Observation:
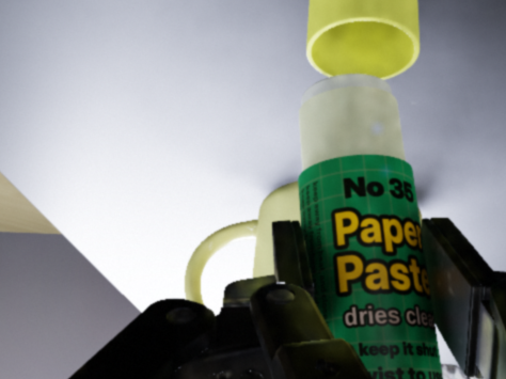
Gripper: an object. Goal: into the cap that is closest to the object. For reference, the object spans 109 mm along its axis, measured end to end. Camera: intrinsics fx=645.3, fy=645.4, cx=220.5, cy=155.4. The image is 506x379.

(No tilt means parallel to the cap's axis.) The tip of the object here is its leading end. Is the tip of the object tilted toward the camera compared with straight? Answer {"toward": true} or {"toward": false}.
{"toward": true}
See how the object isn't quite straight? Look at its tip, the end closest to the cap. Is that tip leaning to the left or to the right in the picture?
Left
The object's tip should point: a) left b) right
b
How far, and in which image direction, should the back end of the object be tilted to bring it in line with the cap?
6° to the left
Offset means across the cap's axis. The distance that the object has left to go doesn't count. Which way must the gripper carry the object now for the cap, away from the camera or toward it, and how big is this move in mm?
Toward the camera, 7.3 mm.
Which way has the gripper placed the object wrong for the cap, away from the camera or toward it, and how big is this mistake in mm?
Away from the camera, 7.3 mm.
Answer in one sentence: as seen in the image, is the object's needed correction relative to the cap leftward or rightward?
Its needed correction is rightward.
